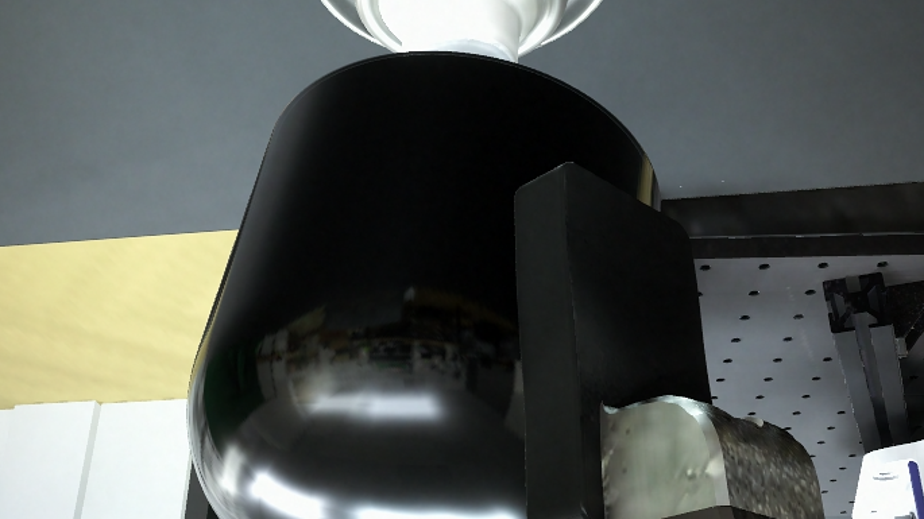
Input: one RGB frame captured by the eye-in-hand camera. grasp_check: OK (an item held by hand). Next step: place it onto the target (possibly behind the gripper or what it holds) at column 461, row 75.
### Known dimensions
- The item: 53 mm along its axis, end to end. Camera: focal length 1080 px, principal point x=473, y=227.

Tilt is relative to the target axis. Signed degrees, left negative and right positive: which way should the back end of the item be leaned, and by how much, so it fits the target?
+8.5°
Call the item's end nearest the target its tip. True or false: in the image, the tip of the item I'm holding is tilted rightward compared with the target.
True
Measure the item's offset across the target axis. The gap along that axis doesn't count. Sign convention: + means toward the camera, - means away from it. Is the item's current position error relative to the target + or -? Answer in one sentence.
The error is +.
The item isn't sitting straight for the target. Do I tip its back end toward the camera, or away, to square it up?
Away
